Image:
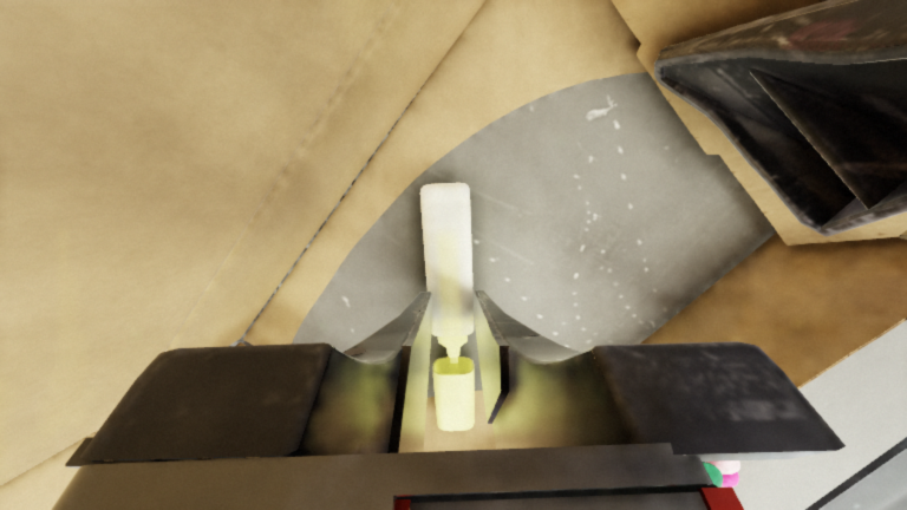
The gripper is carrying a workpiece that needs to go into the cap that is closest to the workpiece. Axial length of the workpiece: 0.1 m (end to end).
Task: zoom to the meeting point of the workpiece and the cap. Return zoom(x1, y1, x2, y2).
zoom(380, 300, 500, 420)
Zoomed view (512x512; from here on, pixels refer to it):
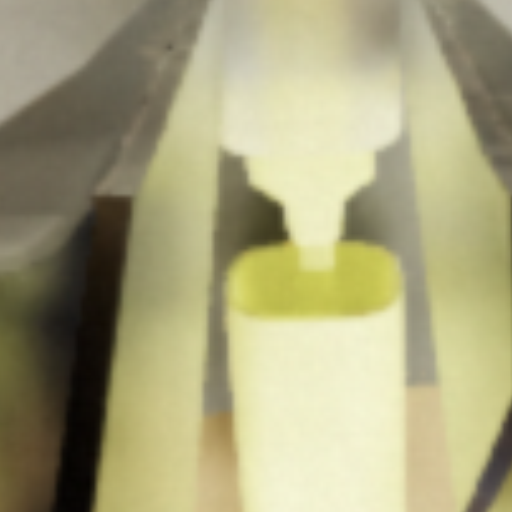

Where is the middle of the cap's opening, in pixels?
(313, 279)

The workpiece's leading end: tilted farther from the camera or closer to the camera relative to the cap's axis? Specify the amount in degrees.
farther, 2 deg

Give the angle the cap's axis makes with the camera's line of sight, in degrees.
51 deg

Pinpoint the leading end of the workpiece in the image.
(316, 266)

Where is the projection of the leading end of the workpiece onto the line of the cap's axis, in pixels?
(312, 267)

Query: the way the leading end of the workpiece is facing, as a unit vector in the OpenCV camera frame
[0.04, 0.94, 0.33]

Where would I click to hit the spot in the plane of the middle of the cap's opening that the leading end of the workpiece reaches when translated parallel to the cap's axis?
(317, 278)
